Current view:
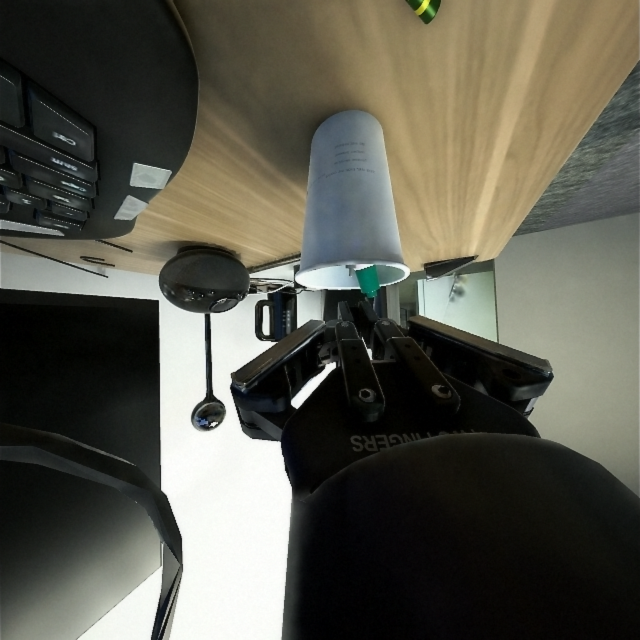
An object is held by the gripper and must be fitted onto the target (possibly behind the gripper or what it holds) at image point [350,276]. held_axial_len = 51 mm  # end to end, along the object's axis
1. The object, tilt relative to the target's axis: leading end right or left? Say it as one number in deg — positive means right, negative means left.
0
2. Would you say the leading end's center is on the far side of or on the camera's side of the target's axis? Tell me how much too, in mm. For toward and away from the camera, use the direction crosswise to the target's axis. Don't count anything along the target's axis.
Hard to tell from this view: somewhere between 8.0 mm to the camera's side and 8.0 mm to the far side. I'd look again from closer, or from another side.
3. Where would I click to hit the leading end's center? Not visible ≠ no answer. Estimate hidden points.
(351, 308)
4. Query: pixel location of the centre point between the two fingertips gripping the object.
(352, 312)
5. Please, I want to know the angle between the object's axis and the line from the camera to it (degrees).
83 degrees
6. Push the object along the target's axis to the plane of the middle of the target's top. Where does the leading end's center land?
(350, 275)
